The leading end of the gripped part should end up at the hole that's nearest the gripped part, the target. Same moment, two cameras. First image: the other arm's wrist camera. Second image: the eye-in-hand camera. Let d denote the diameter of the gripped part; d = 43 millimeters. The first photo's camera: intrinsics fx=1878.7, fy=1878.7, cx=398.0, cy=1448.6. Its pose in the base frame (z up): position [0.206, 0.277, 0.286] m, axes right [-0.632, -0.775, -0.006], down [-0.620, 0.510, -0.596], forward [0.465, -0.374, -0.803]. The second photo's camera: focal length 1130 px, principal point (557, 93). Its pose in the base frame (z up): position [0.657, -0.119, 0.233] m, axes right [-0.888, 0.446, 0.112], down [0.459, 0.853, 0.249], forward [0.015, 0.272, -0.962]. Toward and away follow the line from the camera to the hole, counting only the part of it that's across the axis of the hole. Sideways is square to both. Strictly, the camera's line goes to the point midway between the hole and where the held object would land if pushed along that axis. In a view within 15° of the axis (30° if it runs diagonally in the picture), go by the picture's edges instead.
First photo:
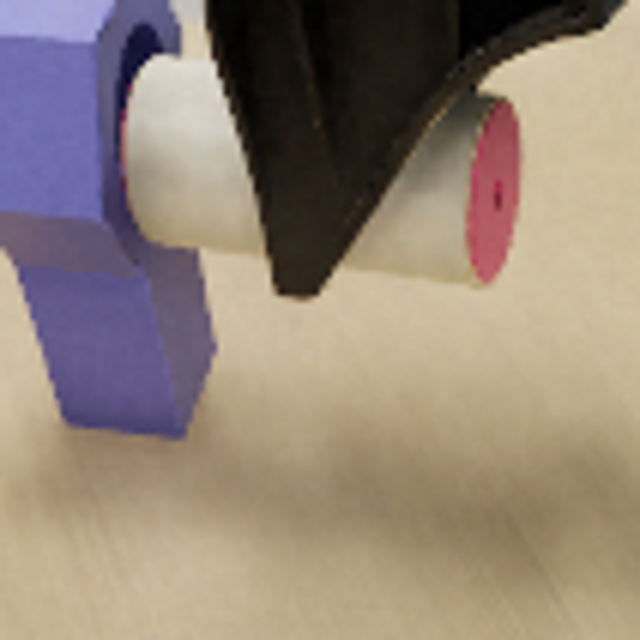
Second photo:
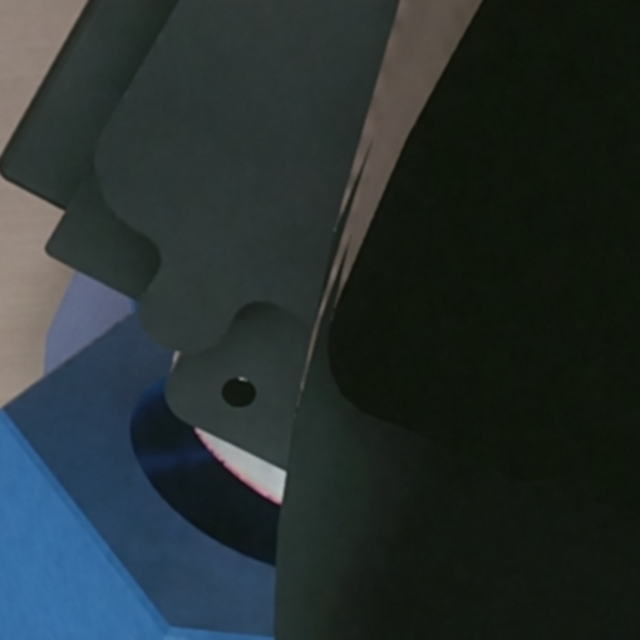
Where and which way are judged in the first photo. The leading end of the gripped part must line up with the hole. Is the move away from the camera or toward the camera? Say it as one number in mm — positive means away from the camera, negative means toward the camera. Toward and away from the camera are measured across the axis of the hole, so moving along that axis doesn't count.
-1.2
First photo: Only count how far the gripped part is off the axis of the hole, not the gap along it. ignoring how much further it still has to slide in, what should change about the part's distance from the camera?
make it closer
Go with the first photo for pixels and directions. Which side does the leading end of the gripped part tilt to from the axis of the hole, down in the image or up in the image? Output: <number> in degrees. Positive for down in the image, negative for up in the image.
-1
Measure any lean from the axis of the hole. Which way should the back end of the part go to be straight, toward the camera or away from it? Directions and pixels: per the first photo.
Away from the camera, by 6°.
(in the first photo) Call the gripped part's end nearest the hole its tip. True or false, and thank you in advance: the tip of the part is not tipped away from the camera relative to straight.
False
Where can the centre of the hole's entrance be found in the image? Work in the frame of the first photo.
(144, 121)
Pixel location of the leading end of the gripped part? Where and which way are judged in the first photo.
(154, 151)
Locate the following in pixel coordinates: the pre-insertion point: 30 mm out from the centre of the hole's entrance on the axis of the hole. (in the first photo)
(248, 131)
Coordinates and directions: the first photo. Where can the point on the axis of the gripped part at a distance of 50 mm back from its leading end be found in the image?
(321, 172)
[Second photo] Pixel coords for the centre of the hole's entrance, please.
(284, 461)
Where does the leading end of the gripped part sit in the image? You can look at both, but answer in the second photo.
(304, 424)
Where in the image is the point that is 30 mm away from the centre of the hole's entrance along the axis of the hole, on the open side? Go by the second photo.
(376, 281)
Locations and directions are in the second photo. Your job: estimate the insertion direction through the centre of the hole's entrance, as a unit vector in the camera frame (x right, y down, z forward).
[-0.46, 0.87, 0.17]
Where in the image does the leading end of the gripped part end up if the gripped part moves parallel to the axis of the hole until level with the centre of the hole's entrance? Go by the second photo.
(297, 438)
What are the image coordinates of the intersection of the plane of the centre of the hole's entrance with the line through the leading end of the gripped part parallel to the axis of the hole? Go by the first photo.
(146, 150)
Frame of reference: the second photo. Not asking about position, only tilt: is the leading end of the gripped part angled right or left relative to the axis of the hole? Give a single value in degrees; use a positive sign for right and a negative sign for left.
-6
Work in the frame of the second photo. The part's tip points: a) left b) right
a
